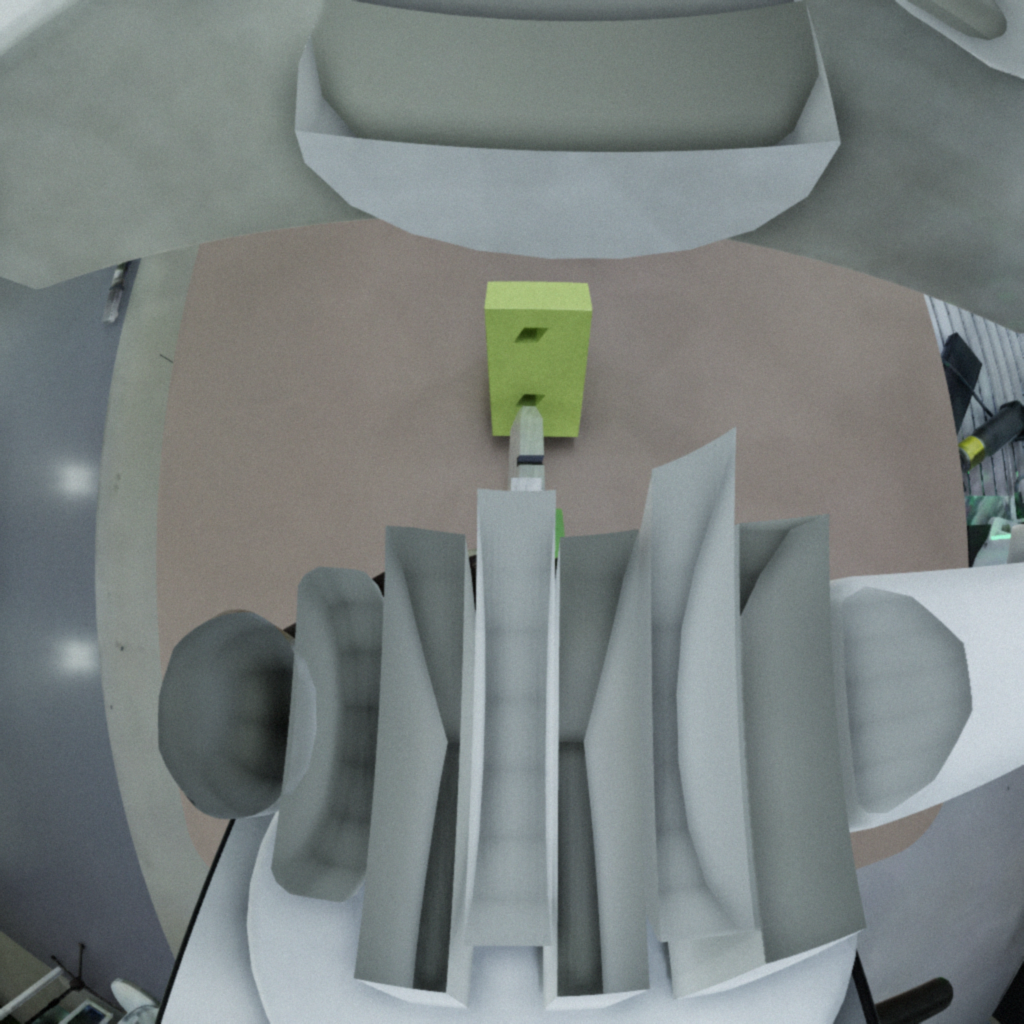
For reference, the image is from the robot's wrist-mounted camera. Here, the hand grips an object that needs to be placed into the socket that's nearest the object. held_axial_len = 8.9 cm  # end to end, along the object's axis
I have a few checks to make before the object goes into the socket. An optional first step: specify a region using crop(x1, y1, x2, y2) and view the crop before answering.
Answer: crop(480, 370, 630, 520)
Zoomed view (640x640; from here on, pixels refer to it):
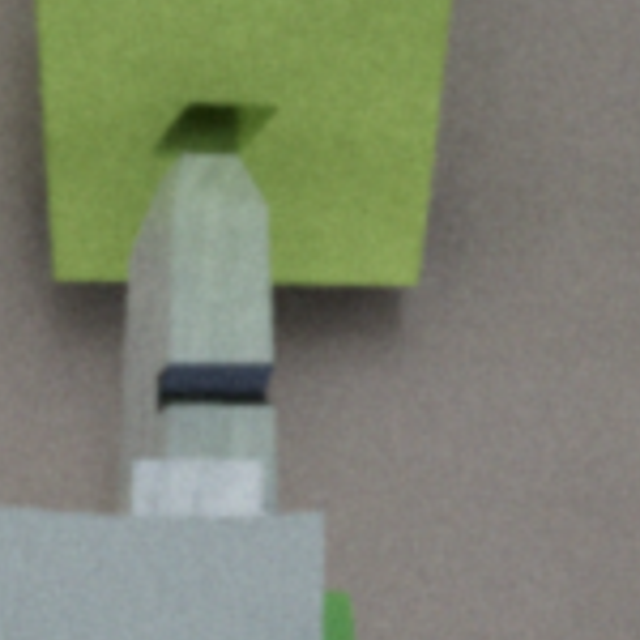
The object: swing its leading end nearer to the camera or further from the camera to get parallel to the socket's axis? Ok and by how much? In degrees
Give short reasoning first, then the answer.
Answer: Leading end at (198, 167)
50 mm back along its center line: (196, 476)
If it were straight, that would be at (193, 517)
The difference has a component of 38.1 px nearer to the camera
At about 6.21 px/mm, that's 38.1 / 6.21 = 6.1 mm
Its back end leans asin(6.1 / 50) = 7° that way, so its leading end points further from the camera
So: 7° nearer
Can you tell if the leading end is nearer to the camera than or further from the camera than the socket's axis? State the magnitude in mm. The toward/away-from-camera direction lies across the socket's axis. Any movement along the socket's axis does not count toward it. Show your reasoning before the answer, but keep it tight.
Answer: Leading end at (198, 167), socket at (212, 130)
Gap along the axis ≈ 11.4 mm
Pushed straight in, it lands at (199, 100)
Its miss has a component of 30.2 px nearer to the camera
Scale that way ≈ 6.2 px/mm
Offset = 30.2 / 6.2 = 4.9 mm
So: 4.9 mm nearer
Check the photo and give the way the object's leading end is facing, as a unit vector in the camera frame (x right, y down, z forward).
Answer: [0.03, -0.75, 0.66]
